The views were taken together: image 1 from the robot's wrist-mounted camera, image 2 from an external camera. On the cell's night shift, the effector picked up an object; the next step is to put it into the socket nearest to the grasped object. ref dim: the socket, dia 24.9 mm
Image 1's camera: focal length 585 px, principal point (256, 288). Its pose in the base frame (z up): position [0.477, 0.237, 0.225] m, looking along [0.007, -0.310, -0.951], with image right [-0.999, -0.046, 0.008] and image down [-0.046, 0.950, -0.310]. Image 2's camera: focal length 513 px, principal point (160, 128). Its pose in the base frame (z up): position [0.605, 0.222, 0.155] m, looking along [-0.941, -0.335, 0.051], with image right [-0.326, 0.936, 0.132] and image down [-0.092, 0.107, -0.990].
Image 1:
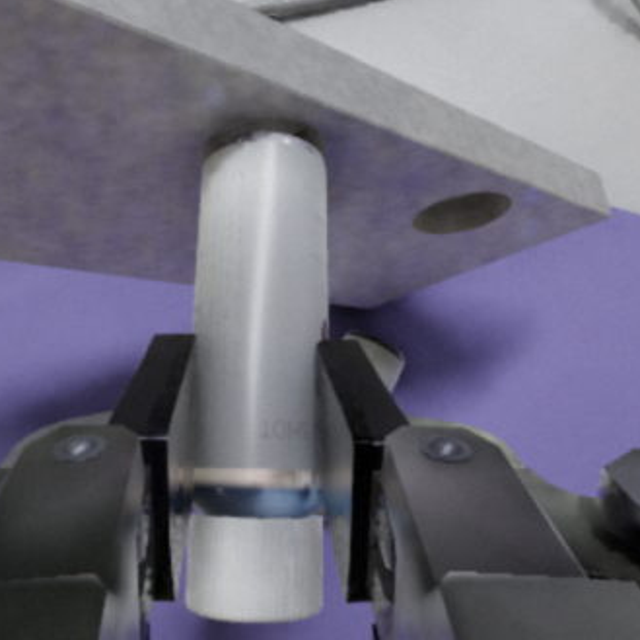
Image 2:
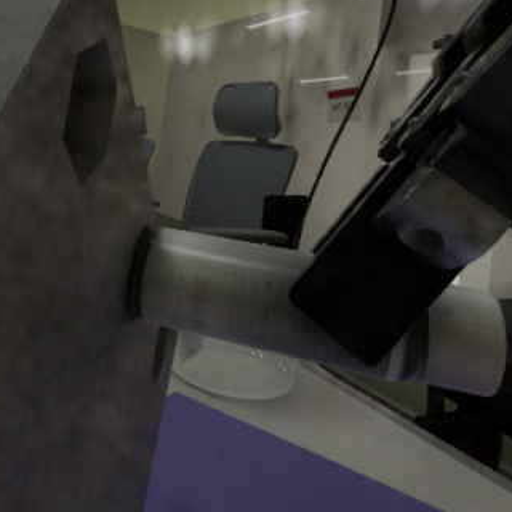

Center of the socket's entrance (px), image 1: (262, 154)
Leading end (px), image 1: (264, 161)
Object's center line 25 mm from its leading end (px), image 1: (261, 282)
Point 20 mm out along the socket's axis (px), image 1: (272, 248)
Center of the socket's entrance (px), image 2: (139, 272)
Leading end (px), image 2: (146, 271)
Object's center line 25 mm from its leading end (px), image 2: (242, 291)
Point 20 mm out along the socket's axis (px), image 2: (216, 286)
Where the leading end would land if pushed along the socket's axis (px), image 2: (140, 270)
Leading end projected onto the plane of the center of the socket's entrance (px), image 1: (263, 153)
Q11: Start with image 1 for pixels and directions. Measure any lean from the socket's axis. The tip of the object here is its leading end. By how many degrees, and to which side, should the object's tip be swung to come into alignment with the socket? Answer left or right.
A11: 6 degrees, left
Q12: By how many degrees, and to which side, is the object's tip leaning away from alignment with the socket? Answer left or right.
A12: 6 degrees, right
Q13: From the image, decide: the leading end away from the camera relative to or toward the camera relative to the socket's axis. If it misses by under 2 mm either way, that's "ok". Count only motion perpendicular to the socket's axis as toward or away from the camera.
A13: ok
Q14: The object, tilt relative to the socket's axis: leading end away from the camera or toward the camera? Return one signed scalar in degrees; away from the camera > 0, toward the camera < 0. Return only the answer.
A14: 1
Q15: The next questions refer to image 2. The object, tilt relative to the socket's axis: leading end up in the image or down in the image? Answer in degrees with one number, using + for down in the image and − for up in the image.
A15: -1
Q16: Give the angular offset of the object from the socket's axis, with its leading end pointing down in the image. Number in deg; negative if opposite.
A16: -1
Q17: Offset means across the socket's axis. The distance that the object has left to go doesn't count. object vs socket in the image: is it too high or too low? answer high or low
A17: high
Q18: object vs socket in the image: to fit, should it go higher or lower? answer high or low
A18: low
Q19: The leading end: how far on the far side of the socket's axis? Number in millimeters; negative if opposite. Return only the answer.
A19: 0.0
